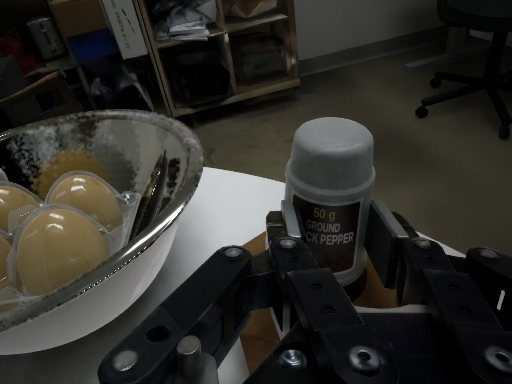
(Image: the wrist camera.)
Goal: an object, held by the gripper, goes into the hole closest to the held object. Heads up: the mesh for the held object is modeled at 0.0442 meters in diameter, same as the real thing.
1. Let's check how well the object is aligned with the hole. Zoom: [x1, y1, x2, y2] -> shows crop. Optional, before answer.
[150, 80, 420, 350]
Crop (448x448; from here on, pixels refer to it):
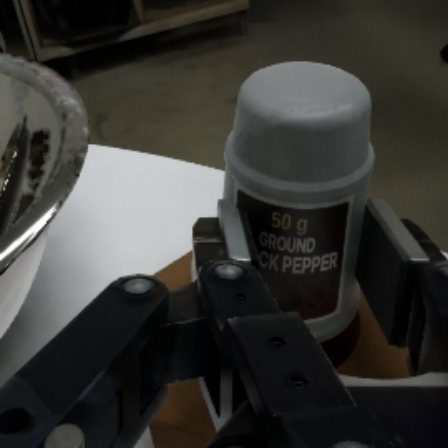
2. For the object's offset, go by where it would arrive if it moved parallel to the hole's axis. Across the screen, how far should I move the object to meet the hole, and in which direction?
0.9 mm to the left
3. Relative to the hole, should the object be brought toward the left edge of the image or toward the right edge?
It should be brought toward the left edge.
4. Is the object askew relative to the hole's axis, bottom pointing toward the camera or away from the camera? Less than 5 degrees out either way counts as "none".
none
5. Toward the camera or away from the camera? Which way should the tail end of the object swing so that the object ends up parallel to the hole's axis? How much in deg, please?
Toward, 1.4 degrees
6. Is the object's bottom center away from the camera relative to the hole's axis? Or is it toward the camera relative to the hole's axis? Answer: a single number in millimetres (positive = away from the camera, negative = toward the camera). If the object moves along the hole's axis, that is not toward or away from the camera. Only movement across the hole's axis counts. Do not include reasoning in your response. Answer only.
7.0
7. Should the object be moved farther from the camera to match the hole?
No
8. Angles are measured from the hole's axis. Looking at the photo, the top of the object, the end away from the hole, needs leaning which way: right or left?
left
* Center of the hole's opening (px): [281, 318]
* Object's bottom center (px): [283, 290]
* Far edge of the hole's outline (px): [280, 265]
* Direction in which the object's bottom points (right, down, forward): [0.03, 0.81, 0.59]
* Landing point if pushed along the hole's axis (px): [284, 301]
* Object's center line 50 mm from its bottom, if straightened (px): [279, 155]
